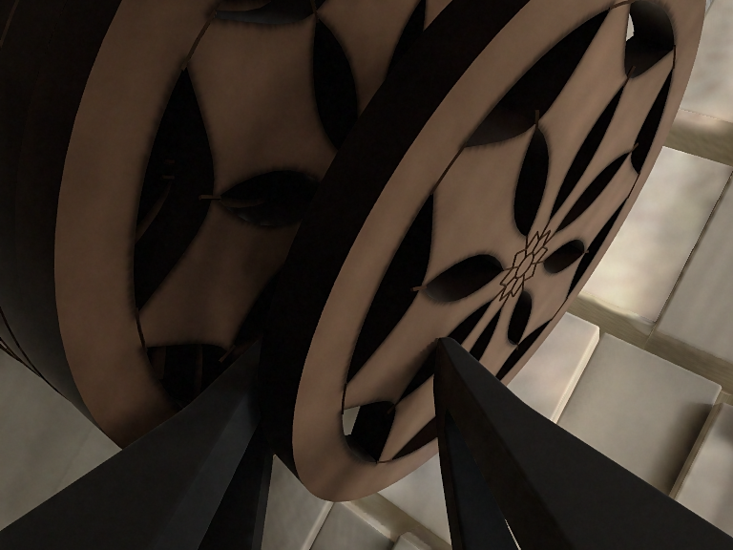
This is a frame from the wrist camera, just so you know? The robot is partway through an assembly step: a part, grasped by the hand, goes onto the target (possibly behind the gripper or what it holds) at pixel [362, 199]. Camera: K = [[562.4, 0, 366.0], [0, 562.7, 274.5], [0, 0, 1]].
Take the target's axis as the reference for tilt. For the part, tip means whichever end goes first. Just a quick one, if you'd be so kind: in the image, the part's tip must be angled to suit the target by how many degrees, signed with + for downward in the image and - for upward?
+8°
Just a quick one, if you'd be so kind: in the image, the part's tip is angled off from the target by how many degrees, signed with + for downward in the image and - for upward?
-8°
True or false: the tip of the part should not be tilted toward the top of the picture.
True
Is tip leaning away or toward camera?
away
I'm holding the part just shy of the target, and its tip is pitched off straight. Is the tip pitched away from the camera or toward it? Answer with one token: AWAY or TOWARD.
AWAY
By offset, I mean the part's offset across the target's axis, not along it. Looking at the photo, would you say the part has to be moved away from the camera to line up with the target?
No
